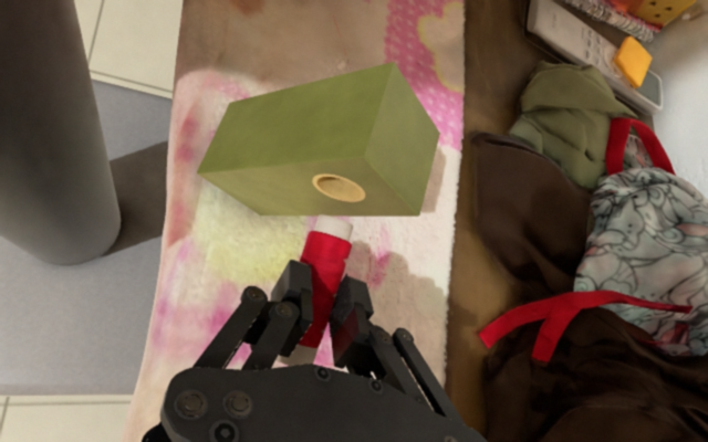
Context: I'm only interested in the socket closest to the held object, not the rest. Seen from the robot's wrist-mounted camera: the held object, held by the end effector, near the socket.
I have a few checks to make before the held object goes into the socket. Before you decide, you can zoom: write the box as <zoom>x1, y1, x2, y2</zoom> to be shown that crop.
<zoom>210, 110, 460, 360</zoom>
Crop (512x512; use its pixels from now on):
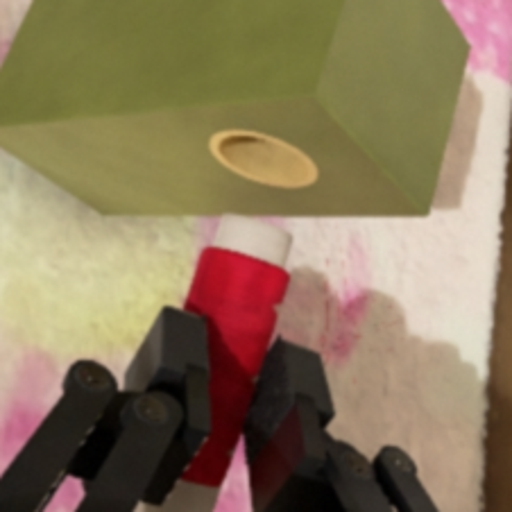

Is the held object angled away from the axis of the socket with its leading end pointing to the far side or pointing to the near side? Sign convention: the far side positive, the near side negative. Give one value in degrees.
-11

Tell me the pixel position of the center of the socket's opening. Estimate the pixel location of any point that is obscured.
(263, 160)

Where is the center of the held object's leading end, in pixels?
(258, 225)

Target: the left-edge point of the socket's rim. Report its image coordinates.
(218, 145)

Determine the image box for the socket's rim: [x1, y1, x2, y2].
[218, 135, 308, 183]

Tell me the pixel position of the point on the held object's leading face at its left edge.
(222, 214)

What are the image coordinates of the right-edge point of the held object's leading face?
(293, 237)

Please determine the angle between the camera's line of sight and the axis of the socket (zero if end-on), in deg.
66°

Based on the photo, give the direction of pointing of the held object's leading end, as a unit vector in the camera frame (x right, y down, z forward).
[0.29, -0.94, 0.16]

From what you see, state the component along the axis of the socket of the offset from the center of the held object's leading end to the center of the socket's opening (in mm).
13.3 mm

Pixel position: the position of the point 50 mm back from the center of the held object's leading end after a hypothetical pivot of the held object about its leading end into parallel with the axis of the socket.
(176, 479)

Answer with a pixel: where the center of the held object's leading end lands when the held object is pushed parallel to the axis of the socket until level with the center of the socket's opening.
(277, 166)

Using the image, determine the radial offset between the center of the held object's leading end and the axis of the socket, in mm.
3.2 mm
